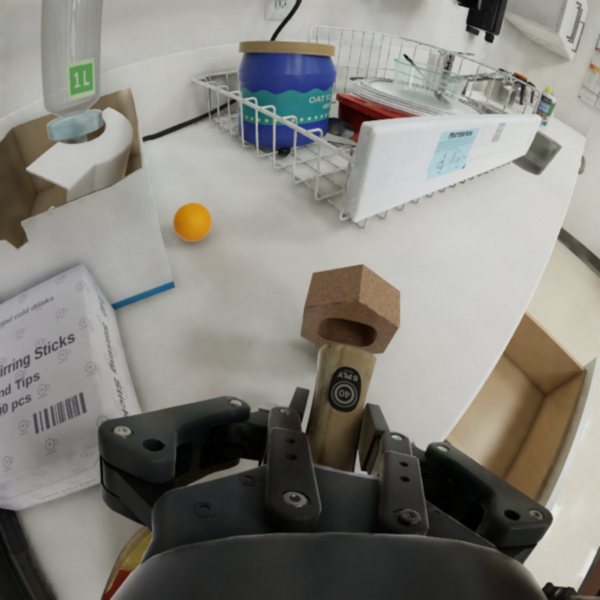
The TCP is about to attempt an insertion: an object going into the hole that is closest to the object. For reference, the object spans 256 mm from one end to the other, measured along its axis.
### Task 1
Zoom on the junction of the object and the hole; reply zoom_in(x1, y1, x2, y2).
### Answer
zoom_in(230, 260, 450, 480)
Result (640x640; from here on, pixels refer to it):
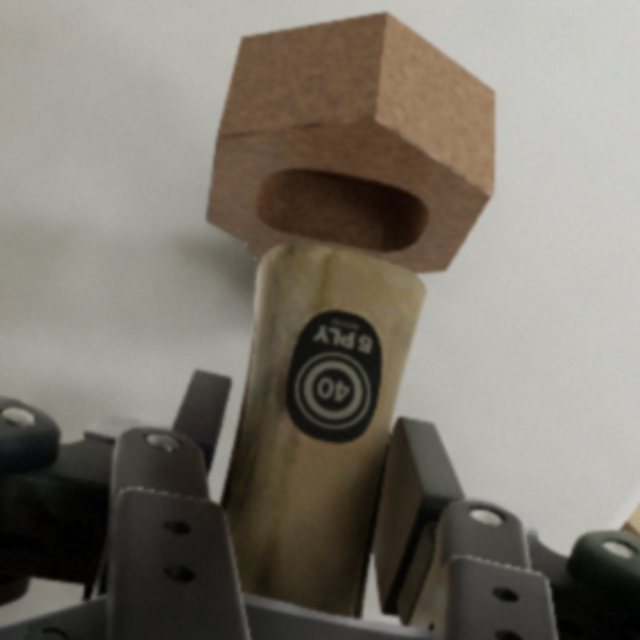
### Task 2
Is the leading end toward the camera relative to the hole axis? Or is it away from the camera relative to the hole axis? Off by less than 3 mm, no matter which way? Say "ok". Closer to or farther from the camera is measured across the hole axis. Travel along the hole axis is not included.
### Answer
Away
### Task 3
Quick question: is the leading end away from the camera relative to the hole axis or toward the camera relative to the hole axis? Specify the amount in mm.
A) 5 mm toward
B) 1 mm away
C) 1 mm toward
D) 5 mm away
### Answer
D
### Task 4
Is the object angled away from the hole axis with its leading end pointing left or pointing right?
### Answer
Right
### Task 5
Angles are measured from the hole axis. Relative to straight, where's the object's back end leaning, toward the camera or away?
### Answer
It's leaning toward the camera.
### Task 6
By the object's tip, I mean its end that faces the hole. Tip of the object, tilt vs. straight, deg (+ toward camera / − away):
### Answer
-8°
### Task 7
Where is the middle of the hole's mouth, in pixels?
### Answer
(341, 211)
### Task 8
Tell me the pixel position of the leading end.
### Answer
(342, 281)
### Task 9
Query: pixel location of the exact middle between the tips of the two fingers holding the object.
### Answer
(301, 447)
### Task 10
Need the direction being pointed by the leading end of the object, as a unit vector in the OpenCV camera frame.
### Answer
[0.25, -0.67, 0.69]
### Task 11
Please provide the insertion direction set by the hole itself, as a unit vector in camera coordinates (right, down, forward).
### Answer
[0.21, -0.77, 0.60]
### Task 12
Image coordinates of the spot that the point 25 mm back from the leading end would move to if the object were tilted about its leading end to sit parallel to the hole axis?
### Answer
(324, 397)
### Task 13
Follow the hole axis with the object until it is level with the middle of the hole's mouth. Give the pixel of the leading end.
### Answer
(350, 225)
